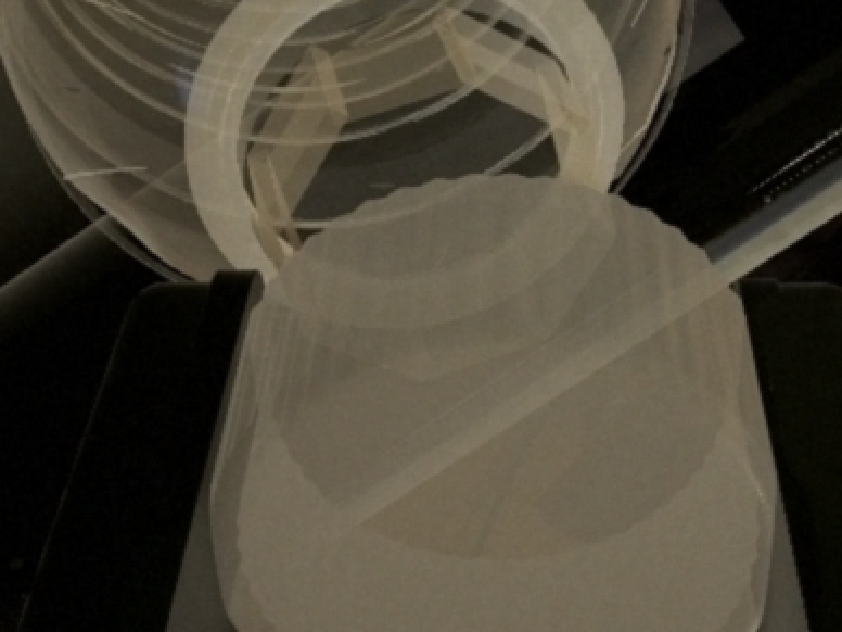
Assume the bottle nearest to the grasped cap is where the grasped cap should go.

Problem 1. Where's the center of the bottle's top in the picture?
(444, 231)

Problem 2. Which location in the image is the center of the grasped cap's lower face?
(501, 396)

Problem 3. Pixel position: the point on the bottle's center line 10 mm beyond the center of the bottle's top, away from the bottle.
(475, 314)

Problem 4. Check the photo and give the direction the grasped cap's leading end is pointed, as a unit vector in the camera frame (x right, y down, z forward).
[-0.03, -0.57, 0.82]

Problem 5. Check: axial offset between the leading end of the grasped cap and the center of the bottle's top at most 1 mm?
no

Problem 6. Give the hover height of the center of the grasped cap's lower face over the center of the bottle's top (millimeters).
18.2

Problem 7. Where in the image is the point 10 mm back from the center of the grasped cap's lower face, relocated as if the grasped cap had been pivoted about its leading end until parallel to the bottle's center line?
(544, 512)

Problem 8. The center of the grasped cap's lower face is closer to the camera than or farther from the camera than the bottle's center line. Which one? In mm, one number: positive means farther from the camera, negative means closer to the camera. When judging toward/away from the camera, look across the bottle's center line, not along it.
0.0

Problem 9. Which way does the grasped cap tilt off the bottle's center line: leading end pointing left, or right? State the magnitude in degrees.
13° right

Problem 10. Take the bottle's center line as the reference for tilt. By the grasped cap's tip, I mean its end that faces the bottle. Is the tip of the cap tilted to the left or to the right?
The tip is tilted to the right.
